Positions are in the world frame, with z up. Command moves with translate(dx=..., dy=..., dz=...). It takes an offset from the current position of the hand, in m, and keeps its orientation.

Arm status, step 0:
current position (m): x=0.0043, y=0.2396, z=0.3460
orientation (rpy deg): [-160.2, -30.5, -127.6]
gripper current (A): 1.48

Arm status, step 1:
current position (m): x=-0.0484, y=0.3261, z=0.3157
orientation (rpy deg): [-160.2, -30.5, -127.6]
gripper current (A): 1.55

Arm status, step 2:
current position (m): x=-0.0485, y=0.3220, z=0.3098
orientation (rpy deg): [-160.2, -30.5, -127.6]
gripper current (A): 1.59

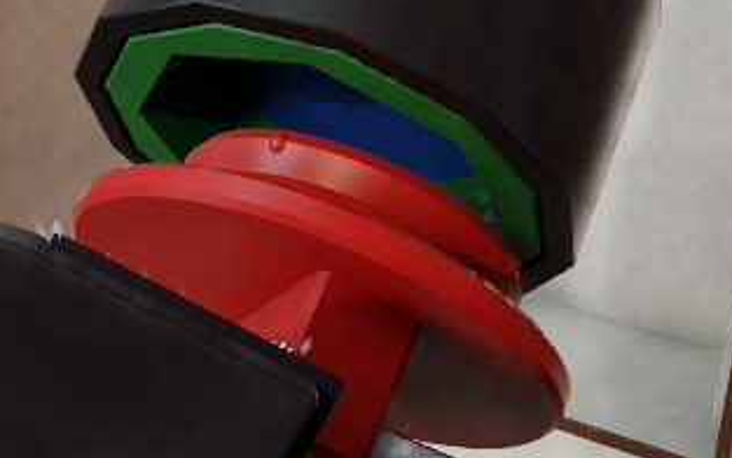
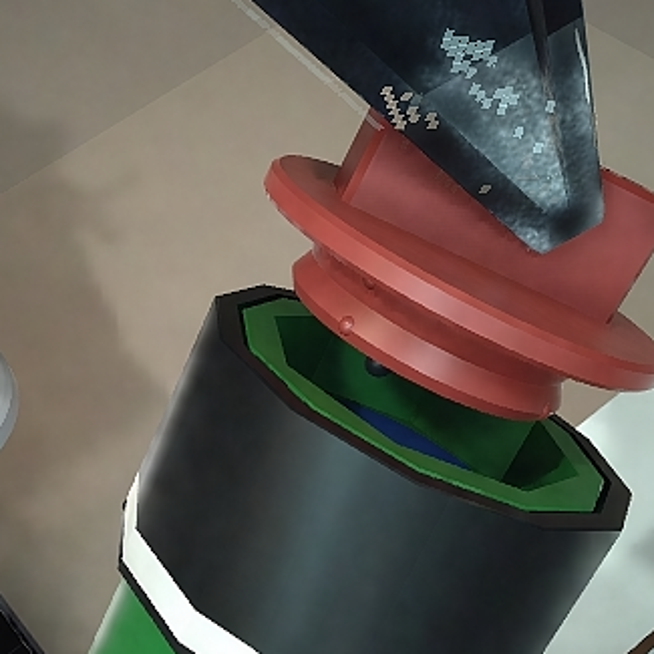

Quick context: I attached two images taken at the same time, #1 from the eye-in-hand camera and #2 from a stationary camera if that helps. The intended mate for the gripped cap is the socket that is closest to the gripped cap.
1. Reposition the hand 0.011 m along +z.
translate(dx=0.0000, dy=0.0000, dz=0.0110)
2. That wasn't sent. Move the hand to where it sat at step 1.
translate(dx=0.0001, dy=0.0041, dz=0.0059)
